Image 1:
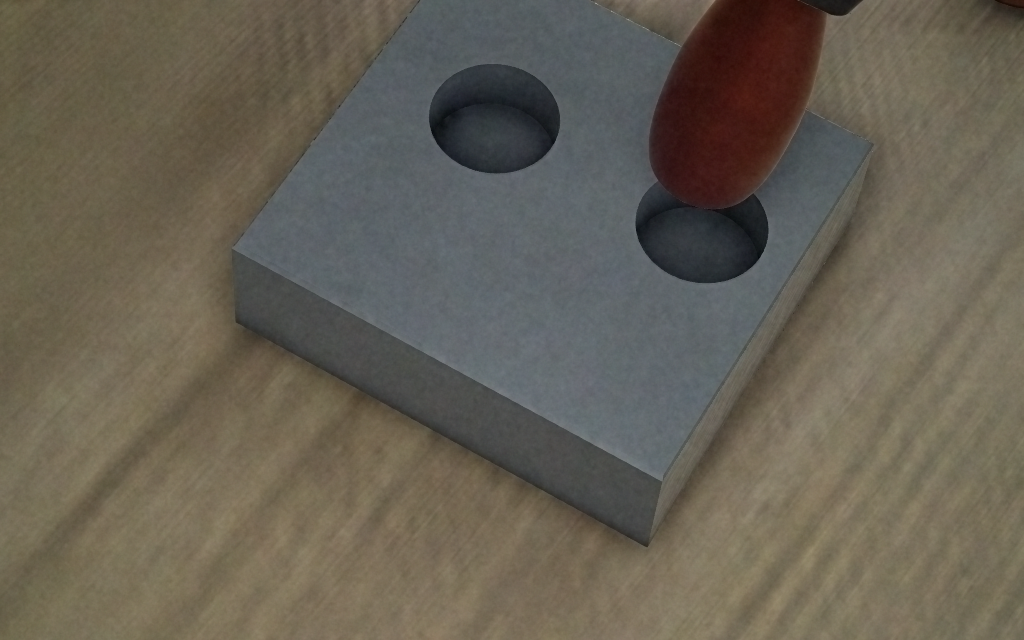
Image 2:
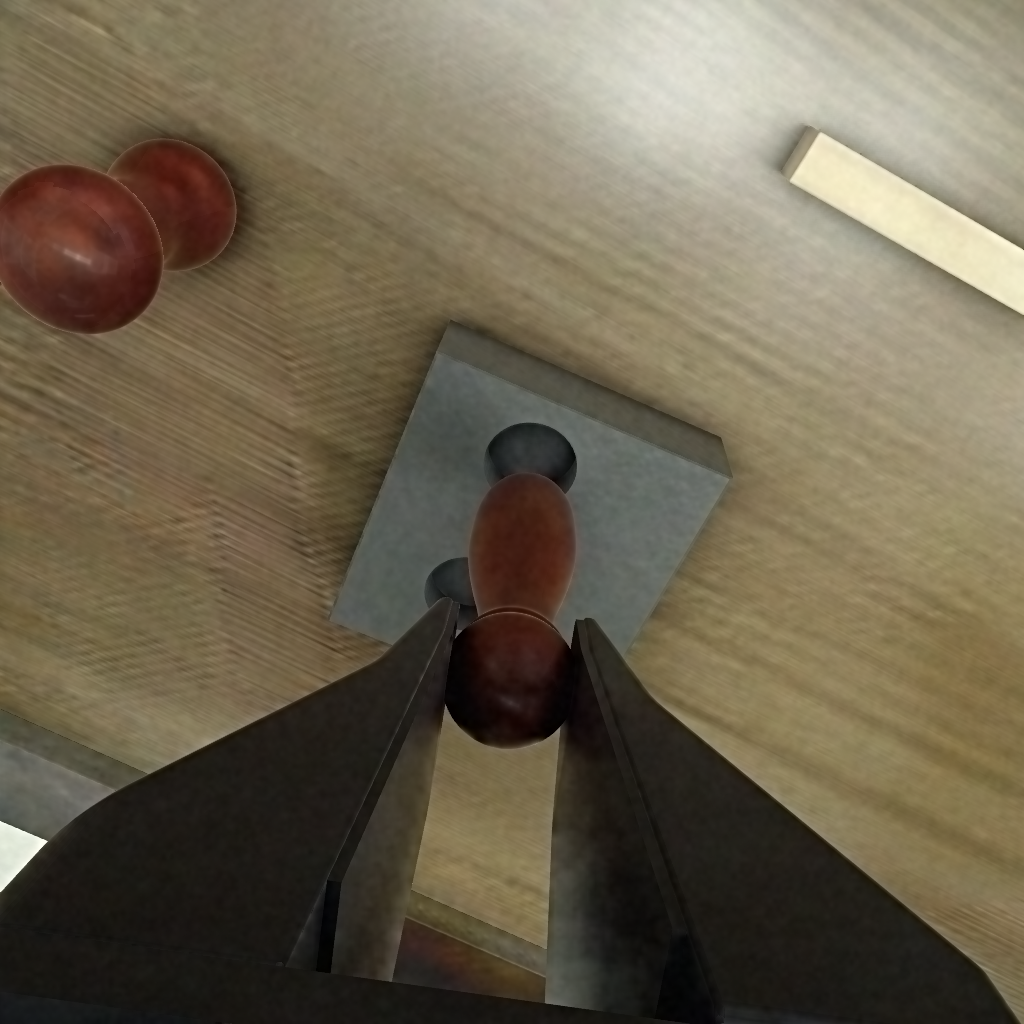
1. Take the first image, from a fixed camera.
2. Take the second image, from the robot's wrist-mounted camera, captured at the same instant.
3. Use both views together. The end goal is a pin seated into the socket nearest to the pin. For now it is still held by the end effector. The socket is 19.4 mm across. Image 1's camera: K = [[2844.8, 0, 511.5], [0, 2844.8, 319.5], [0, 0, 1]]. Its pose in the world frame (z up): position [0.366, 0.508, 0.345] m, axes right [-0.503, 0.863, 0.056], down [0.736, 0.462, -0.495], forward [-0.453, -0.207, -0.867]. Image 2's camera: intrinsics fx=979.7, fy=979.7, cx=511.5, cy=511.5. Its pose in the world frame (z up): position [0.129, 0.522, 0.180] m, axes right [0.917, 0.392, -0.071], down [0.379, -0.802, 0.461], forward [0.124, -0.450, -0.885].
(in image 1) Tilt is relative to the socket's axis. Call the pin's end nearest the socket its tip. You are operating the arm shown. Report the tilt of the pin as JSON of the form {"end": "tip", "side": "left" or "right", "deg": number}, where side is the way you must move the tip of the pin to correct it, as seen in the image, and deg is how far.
{"end": "tip", "side": "right", "deg": 7}
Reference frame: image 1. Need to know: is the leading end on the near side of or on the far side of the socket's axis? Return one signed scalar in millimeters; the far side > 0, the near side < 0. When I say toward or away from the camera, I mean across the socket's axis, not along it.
0
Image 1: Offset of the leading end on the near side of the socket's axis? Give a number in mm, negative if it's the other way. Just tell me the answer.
0
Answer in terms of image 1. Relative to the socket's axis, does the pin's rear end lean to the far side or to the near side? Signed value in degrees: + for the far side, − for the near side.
-1
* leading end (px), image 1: [704, 160]
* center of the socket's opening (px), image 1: [702, 225]
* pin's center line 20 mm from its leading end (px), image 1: [740, 84]
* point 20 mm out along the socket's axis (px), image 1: [718, 150]
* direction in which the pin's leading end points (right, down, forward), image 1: [-0.18, 0.46, 0.87]
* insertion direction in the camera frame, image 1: [-0.06, 0.50, 0.87]
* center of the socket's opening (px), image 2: [530, 466]
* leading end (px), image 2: [526, 511]
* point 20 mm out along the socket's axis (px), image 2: [524, 510]
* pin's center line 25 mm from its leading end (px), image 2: [521, 562]
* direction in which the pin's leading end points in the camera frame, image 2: [0.05, -0.34, 0.94]
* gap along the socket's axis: 17 mm
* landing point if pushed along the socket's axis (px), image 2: [531, 473]
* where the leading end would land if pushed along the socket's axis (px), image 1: [690, 225]
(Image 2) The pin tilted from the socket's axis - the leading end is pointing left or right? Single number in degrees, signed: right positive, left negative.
0
